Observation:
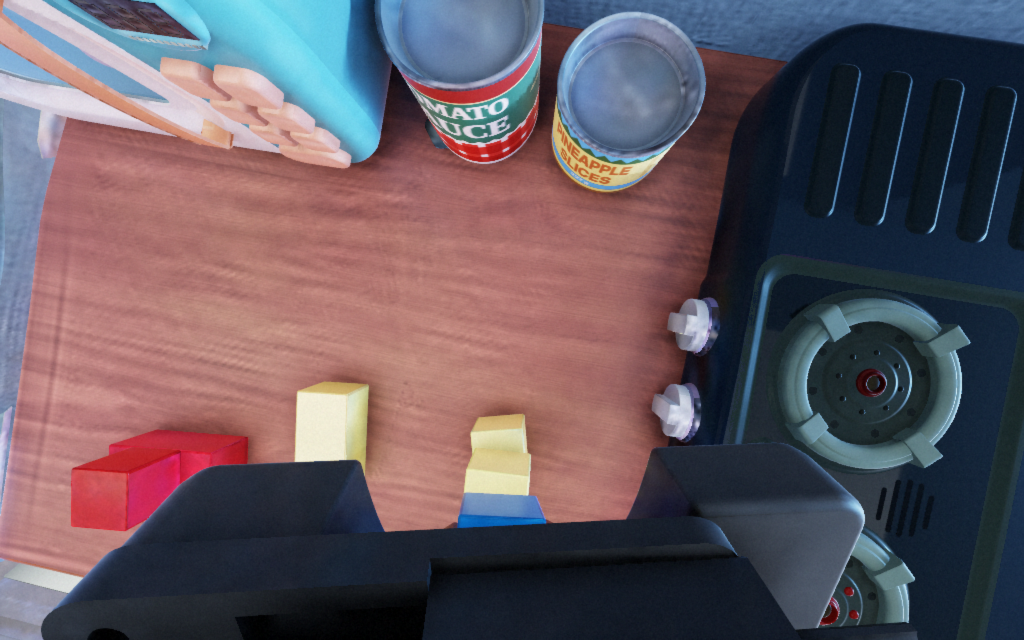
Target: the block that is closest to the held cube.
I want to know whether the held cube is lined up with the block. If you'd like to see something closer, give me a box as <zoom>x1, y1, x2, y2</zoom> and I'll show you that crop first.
<zoom>400, 420, 570, 590</zoom>
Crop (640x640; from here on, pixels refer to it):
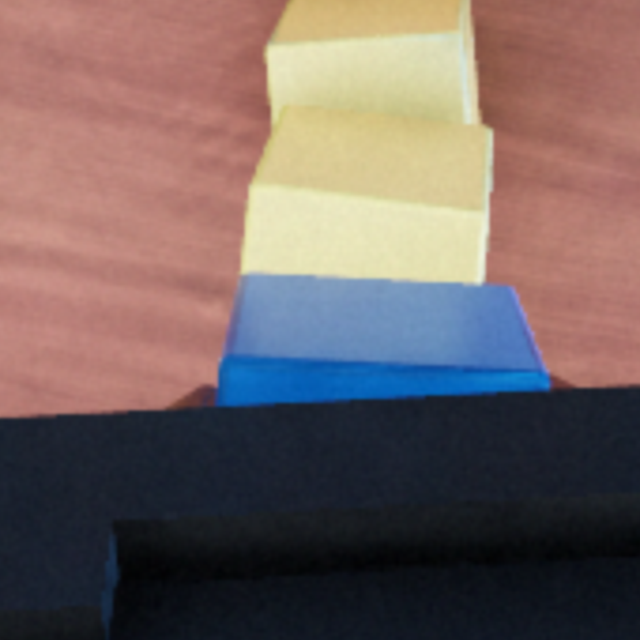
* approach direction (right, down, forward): [0.05, -0.03, 1.00]
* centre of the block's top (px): (357, 311)
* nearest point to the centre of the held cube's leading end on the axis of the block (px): (332, 448)

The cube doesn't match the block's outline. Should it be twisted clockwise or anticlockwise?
clockwise

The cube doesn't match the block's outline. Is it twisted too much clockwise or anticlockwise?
anticlockwise
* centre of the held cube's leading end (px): (369, 420)
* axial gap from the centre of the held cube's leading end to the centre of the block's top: 29.2 mm

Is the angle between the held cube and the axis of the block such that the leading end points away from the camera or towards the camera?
away

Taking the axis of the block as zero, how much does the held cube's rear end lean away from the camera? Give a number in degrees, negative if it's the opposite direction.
-12
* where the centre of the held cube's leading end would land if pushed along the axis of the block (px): (388, 287)
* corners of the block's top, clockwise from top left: (244, 182), (492, 208), (470, 441), (224, 412)

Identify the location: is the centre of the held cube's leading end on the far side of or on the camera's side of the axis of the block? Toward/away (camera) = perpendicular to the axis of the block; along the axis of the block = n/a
camera's side

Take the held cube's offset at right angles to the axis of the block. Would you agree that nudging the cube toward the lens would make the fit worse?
Yes

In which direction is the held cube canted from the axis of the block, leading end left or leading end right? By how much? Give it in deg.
left, 4 deg
